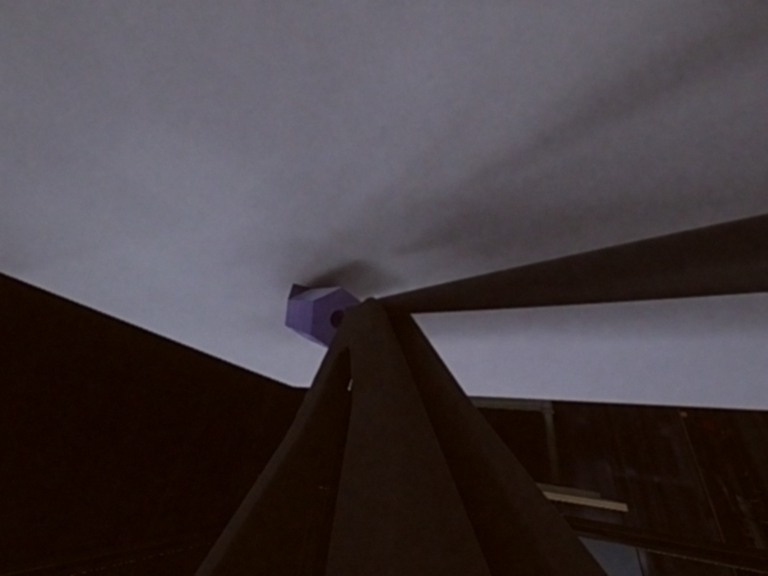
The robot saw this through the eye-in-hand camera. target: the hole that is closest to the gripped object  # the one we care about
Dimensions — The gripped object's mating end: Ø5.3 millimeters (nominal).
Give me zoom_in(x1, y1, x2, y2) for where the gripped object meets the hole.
zoom_in(270, 260, 370, 360)
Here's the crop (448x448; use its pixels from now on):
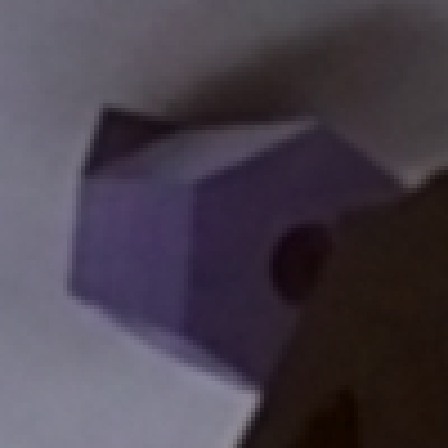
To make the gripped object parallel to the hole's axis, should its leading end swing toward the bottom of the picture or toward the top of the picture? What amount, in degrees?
Can't tell exactly from this view: somewhere between 38 deg up and 10 deg down. I'd look again from closer, or from another side.
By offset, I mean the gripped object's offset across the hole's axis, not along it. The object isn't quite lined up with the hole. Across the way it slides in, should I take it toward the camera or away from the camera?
away
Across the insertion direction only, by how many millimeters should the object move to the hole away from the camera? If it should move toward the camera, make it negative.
+4 mm
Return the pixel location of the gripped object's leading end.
[347, 229]
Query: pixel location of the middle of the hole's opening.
[311, 266]
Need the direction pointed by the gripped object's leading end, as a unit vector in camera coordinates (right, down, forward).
[-0.50, 0.12, 0.86]
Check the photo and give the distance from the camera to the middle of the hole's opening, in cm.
12.3 cm
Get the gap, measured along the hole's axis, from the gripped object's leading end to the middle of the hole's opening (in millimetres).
17 mm
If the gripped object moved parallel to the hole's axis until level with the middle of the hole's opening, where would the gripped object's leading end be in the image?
[274, 221]
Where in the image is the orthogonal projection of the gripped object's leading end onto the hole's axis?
[389, 280]
